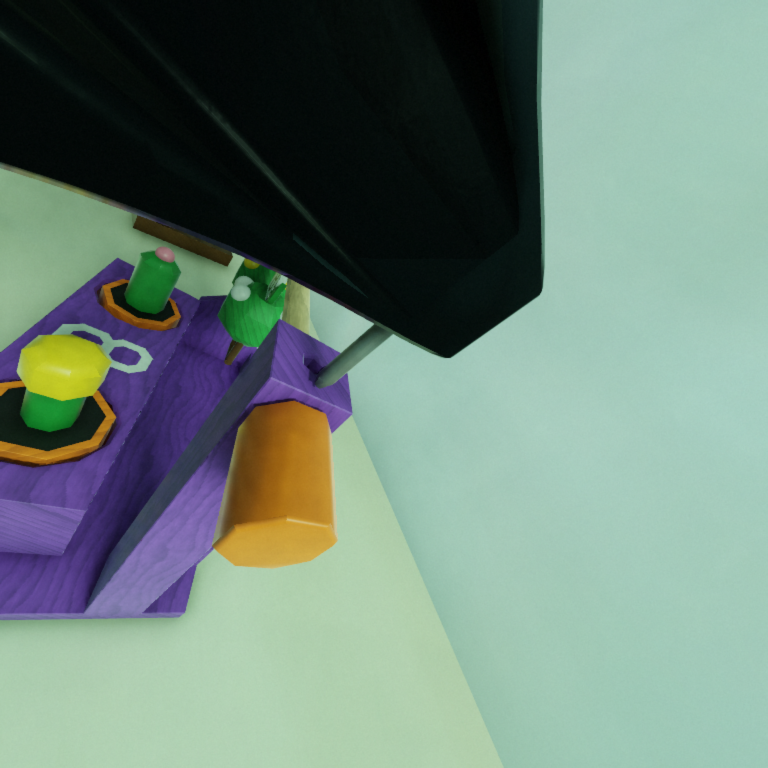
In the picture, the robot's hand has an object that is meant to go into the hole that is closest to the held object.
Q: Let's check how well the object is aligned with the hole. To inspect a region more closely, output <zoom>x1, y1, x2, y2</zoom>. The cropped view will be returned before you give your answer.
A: <zoom>250, 310, 400, 460</zoom>
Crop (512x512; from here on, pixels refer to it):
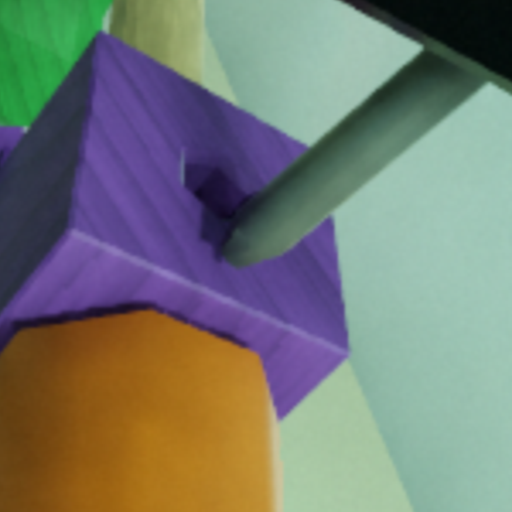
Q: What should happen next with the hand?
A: Tilt the object's top 7 deg left and 4 deg closer to the camera, pivoting on its leading end. Shift the object 3.8 mm left and 7.6 mm farther from the camera. Then slide it straight in.
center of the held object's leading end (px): (229,257)
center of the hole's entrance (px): (222,185)
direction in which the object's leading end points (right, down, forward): [-0.75, 0.57, 0.34]
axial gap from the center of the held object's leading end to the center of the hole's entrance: 0.6 mm
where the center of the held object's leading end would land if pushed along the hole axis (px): (225,263)
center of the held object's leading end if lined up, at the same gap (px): (227,180)
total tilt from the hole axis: 8 deg
